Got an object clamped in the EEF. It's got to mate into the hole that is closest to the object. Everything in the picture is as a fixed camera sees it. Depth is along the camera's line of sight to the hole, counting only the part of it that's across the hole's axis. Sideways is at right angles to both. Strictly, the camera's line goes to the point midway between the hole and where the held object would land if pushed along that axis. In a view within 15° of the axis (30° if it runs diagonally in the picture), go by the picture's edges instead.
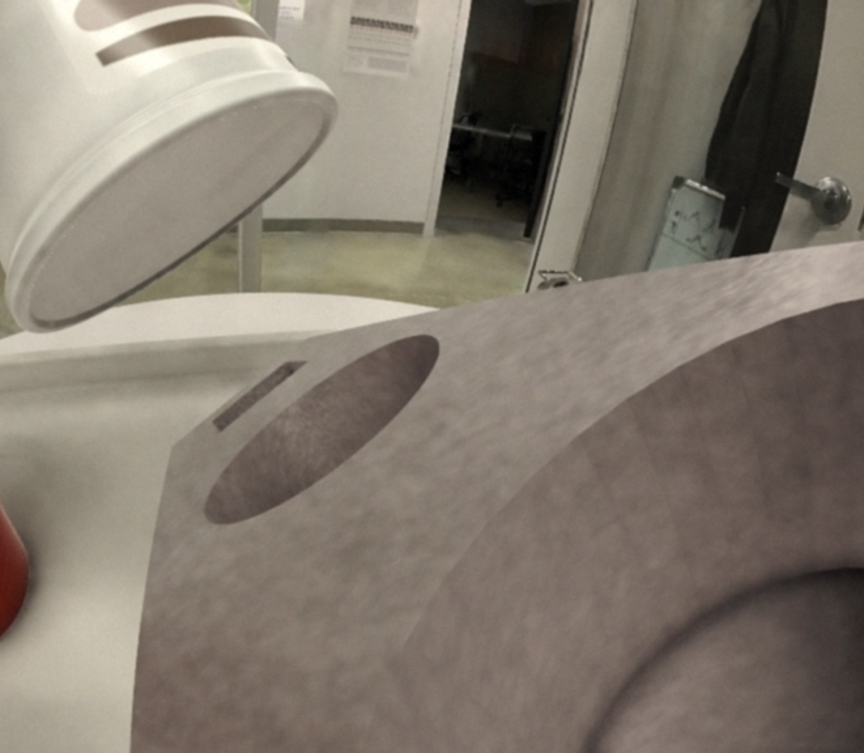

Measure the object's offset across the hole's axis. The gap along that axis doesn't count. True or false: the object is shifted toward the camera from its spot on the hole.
True

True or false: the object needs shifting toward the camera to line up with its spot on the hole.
False

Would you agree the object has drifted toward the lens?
Yes

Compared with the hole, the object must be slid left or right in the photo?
Left

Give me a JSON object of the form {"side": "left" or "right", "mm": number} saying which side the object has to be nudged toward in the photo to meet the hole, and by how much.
{"side": "left", "mm": 1.6}

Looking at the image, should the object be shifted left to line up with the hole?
Yes
